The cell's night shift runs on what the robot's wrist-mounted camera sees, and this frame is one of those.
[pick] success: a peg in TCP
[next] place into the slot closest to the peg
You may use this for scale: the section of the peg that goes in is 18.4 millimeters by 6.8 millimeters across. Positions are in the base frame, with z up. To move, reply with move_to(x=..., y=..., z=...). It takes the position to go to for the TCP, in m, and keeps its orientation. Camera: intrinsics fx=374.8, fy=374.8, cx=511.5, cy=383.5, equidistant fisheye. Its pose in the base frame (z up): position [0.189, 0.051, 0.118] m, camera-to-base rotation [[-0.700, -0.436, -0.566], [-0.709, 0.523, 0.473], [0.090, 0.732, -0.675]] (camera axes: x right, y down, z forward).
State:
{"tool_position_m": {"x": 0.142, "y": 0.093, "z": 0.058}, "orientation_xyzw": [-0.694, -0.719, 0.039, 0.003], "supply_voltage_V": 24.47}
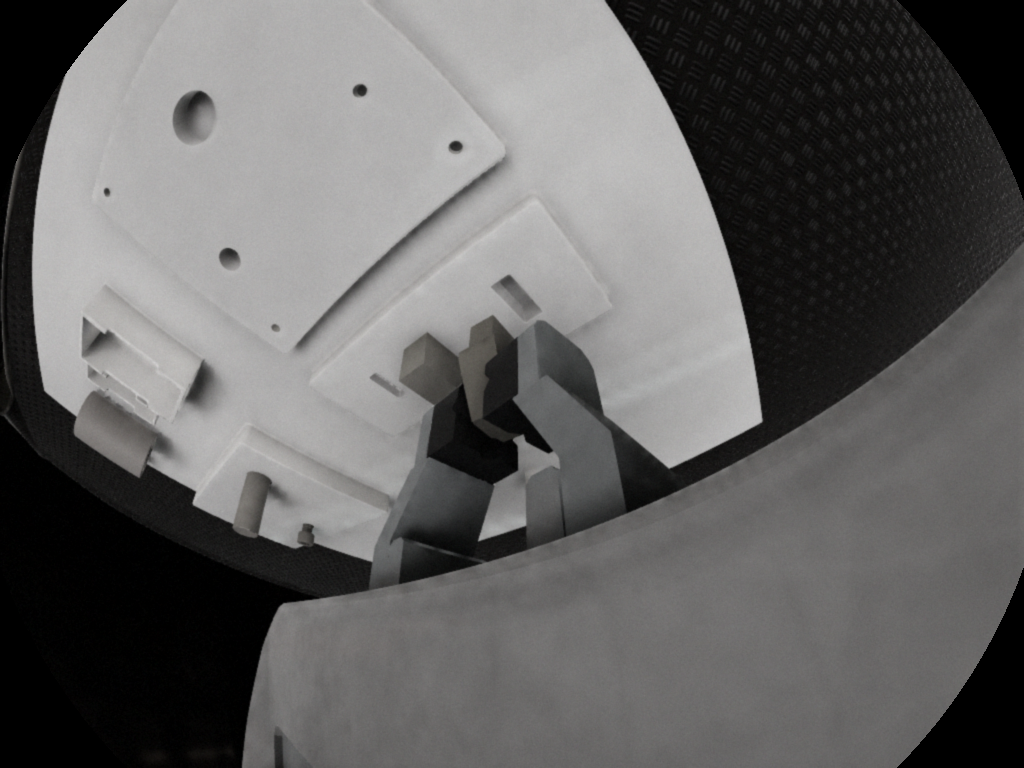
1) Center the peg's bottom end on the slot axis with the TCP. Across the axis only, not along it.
move_to(x=0.132, y=0.094, z=0.058)

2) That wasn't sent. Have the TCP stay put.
move_to(x=0.142, y=0.093, z=0.058)
